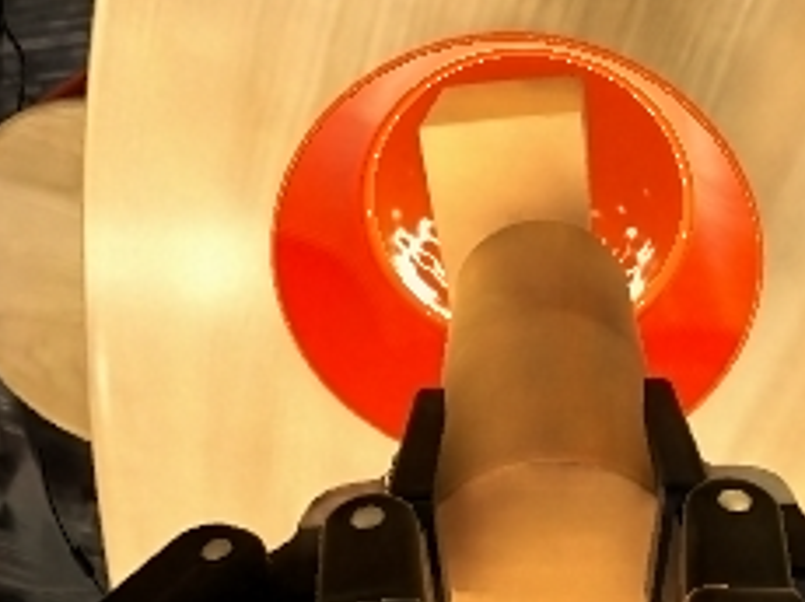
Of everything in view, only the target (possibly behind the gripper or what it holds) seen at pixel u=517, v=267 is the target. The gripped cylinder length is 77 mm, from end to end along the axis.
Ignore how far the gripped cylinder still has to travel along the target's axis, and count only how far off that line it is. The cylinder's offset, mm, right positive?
6.7 mm
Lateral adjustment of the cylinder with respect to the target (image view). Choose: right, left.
Left
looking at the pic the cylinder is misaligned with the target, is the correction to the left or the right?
to the left
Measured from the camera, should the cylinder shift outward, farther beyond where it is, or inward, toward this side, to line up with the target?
Outward
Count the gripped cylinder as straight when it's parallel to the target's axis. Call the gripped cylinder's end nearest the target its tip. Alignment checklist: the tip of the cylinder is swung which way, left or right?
left
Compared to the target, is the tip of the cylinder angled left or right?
Left.
